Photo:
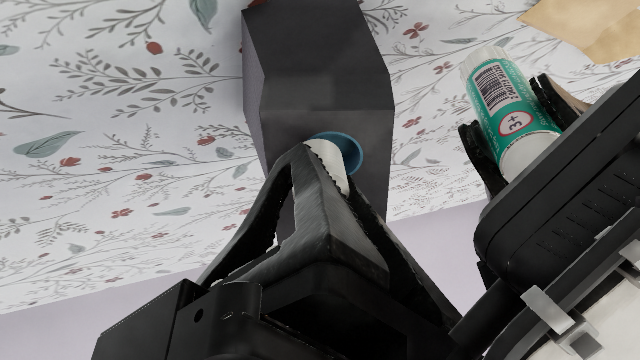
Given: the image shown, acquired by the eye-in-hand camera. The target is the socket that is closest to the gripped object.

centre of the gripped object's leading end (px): (316, 160)
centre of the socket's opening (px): (331, 156)
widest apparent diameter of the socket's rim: 58 px
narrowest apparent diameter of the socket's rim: 44 px
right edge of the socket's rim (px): (360, 157)
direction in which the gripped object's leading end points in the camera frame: [-0.09, -0.61, 0.79]
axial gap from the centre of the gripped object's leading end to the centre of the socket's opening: 10 mm
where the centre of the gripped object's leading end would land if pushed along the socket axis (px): (316, 143)
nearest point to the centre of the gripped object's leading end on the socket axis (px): (330, 173)
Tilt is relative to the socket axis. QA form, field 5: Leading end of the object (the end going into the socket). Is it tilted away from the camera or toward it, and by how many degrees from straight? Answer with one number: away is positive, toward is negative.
5°
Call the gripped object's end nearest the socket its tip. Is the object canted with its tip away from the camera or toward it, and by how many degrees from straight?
Tip away from the camera, 5°
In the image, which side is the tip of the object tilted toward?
Left
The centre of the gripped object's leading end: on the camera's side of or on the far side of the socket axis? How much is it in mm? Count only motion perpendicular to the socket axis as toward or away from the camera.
camera's side, 7 mm
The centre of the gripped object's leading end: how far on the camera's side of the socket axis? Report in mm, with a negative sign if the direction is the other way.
7
